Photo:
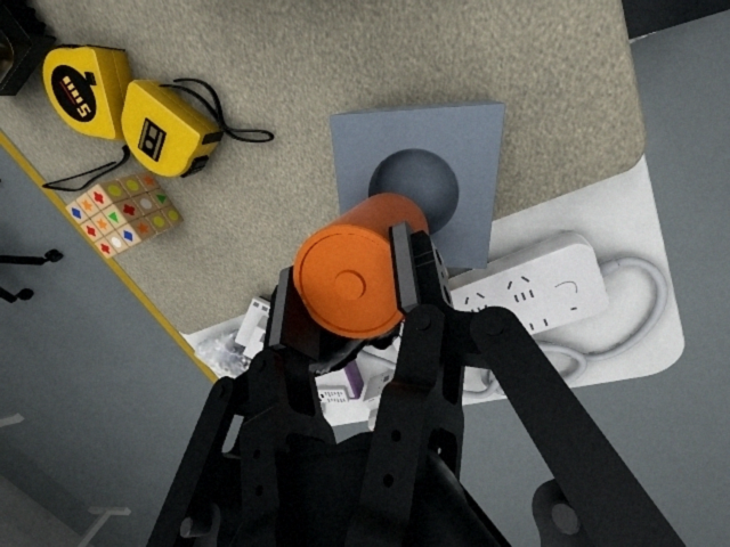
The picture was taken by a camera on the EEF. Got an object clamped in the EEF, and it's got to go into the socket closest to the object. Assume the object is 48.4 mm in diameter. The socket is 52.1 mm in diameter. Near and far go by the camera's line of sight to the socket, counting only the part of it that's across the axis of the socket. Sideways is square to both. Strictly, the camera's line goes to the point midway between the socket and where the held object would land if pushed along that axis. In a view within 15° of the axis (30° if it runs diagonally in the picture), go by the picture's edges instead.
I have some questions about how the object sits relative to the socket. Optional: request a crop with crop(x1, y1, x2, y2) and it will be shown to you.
crop(270, 50, 590, 370)
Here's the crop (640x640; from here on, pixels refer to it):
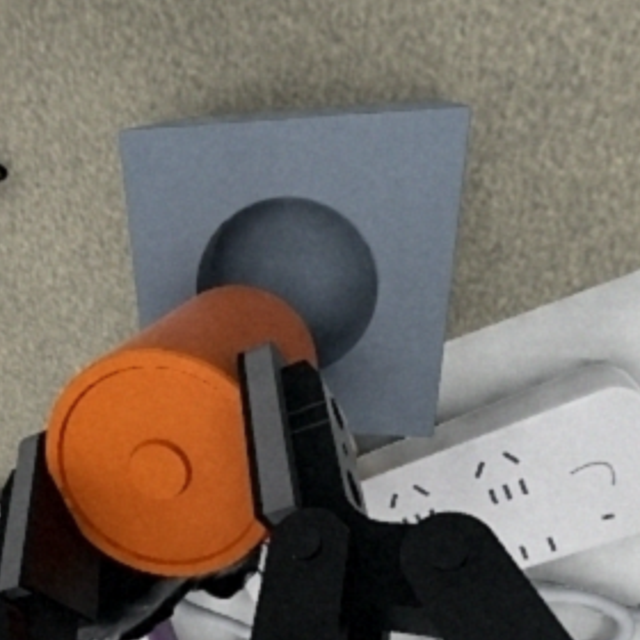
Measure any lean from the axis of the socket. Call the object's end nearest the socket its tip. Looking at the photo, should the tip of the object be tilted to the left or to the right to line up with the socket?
To the left.
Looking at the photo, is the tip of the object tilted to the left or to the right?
To the right.
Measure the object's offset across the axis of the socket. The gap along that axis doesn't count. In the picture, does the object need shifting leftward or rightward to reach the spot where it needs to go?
It needs shifting rightward.
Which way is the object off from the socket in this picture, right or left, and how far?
Left, 3 mm
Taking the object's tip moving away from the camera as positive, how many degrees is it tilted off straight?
6°
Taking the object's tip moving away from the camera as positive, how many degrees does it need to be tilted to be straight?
-6°
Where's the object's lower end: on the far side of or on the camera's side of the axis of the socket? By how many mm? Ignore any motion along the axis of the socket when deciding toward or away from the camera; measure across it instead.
Far side, 25 mm
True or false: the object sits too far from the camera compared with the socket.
True
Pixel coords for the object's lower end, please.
(236, 365)
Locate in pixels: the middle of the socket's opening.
(283, 292)
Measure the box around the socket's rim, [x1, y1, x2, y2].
[197, 197, 376, 375]
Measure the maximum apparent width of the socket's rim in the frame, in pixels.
180 px
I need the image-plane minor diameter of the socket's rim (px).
177 px
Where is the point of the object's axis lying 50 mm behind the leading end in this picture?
(196, 419)
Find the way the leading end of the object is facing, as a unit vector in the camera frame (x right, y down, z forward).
[0.25, -0.37, 0.89]
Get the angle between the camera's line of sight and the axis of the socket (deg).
17 degrees
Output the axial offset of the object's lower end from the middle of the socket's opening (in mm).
6 mm
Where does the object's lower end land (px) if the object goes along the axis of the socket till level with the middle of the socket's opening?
(239, 358)
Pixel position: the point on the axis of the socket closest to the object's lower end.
(281, 297)
